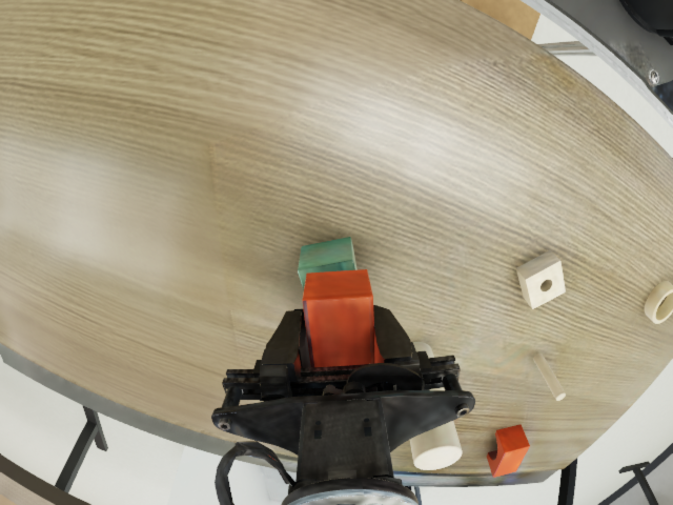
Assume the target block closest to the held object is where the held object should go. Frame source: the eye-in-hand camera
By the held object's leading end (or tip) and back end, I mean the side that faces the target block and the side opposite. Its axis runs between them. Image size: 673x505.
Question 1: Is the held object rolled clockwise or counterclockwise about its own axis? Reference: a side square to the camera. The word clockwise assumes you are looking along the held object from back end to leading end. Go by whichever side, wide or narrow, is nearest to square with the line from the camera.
Counterclockwise
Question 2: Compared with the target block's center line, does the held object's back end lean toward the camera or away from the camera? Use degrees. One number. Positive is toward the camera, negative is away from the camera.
+8.8
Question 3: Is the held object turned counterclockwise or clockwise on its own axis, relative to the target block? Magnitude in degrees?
Clockwise, 8.6°
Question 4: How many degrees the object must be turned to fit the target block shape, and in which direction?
8.6° counterclockwise
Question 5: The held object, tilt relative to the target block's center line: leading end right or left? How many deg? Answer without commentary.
Left, 0.2°
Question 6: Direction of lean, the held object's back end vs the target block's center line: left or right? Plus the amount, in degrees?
Right, 0.2°
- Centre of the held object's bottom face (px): (340, 322)
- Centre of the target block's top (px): (337, 309)
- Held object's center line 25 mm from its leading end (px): (341, 348)
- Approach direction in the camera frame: [-0.01, -0.46, 0.89]
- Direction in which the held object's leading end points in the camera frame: [-0.01, -0.32, 0.95]
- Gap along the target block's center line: 11.7 mm
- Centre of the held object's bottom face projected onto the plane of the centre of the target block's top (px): (340, 309)
